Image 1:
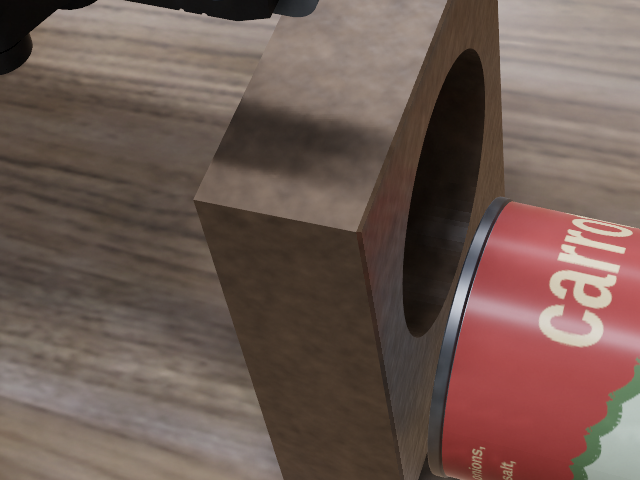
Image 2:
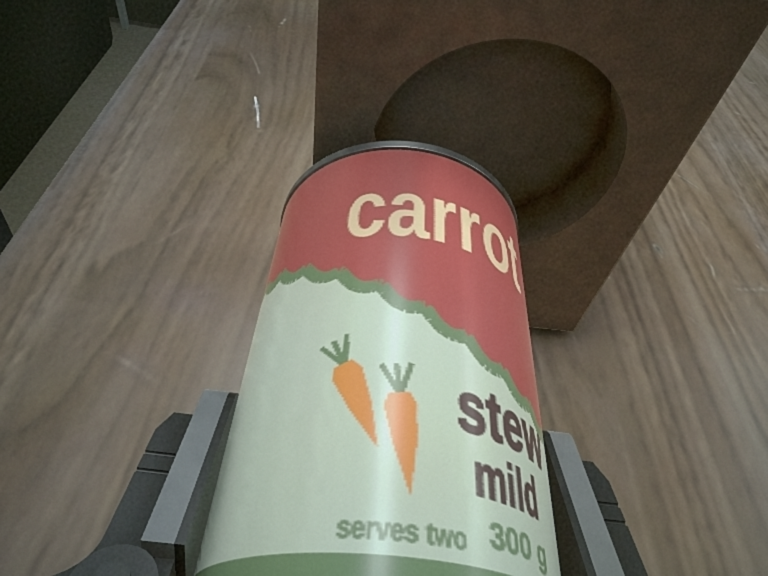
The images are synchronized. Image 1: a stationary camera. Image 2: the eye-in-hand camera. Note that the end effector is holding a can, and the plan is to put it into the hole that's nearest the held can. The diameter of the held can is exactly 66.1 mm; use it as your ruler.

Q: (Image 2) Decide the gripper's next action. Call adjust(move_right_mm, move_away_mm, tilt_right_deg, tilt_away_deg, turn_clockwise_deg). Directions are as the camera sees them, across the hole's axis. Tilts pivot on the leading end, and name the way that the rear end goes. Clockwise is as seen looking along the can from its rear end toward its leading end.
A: adjust(27.2, -15.9, 1, -1, 0)
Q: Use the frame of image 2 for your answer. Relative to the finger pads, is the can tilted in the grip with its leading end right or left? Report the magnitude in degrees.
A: 0°
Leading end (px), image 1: [468, 335]
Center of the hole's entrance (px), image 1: [446, 194]
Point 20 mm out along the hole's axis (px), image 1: [531, 210]
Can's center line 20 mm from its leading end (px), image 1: [553, 355]
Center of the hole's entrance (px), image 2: [494, 162]
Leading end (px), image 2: [398, 237]
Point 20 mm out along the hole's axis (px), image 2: [501, 211]
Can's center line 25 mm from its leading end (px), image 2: [394, 306]
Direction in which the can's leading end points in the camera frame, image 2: [0.06, -0.77, 0.64]
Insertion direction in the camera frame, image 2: [0.04, -0.75, 0.66]
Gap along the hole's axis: 11 mm
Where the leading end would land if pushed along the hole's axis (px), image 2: [399, 212]
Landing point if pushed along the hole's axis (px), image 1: [425, 325]
